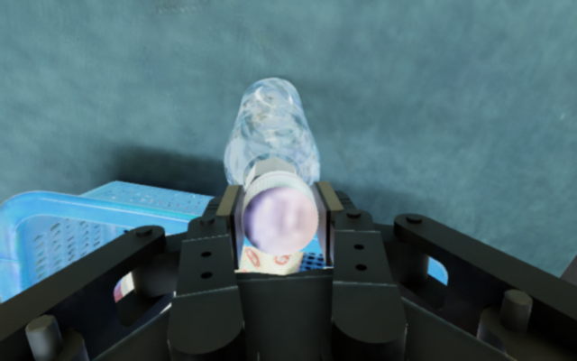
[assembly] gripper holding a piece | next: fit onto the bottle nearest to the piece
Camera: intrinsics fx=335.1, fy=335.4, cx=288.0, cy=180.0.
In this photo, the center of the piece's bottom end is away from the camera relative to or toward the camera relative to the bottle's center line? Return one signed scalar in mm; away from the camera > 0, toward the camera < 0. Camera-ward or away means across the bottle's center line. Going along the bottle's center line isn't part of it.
1.8
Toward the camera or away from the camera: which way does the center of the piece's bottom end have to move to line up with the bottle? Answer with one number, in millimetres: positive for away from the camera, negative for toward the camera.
-1.8
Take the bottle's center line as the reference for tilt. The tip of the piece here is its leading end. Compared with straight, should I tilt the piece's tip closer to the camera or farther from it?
Closer to the camera.
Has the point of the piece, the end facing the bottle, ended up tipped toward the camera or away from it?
Away from it
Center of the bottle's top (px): (273,197)
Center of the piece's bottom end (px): (279,204)
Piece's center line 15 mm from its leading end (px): (280,217)
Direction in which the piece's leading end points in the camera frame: [-0.05, -0.30, 0.95]
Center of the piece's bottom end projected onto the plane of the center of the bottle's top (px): (279,200)
